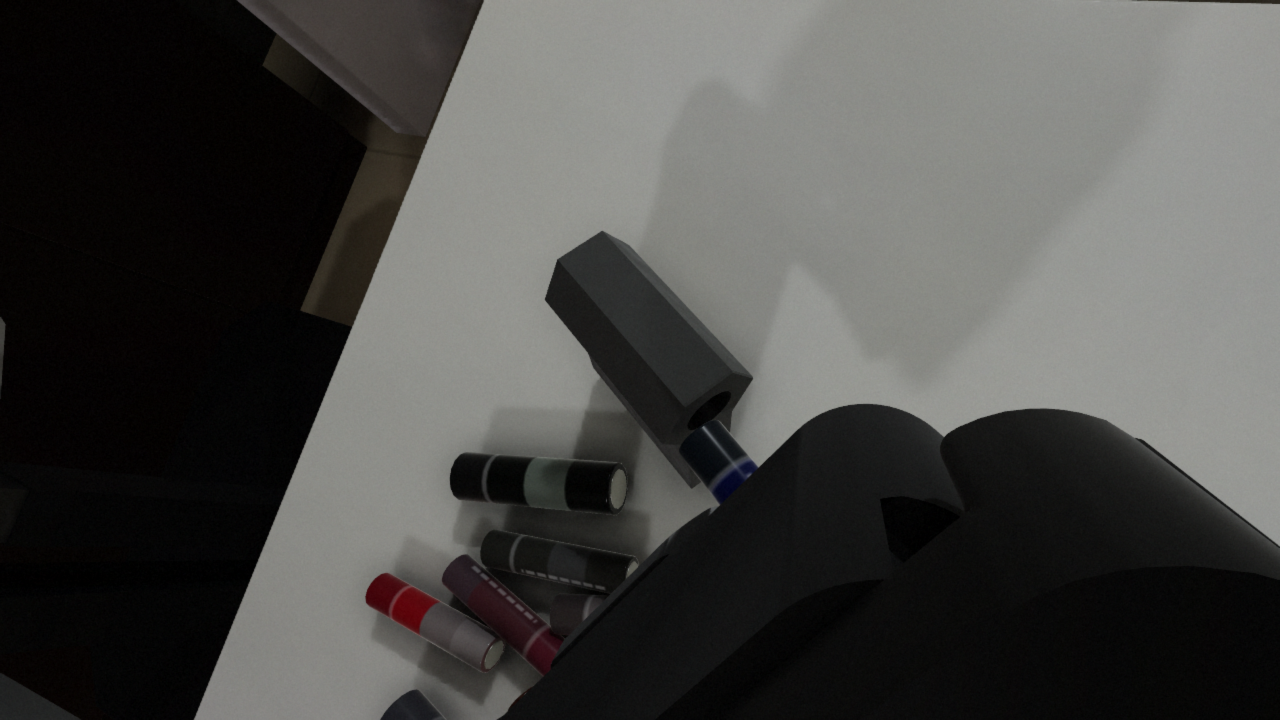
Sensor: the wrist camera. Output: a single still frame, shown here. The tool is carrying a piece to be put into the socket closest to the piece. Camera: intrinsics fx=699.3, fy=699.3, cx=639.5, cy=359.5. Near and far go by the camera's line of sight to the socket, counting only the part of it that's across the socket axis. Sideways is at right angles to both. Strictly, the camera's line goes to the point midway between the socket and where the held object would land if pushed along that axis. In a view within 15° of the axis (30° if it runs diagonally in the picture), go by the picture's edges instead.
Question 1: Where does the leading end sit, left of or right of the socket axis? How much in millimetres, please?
5 mm left
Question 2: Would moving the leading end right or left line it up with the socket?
Right
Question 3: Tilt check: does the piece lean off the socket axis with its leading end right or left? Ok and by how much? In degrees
1° right
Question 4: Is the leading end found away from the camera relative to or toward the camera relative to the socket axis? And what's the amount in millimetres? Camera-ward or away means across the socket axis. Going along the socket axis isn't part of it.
5 mm toward
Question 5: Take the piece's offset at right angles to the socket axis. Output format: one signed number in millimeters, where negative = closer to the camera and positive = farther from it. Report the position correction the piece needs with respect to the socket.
5
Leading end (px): [695, 432]
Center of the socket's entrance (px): [709, 410]
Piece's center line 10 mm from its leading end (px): [727, 470]
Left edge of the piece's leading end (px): [675, 449]
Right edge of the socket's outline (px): [730, 392]
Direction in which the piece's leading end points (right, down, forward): [-0.58, -0.70, 0.42]
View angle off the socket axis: 72°
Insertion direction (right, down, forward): [-0.59, -0.69, 0.42]
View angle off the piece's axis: 73°
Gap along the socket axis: 3 mm
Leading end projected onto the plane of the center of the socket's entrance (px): [685, 421]
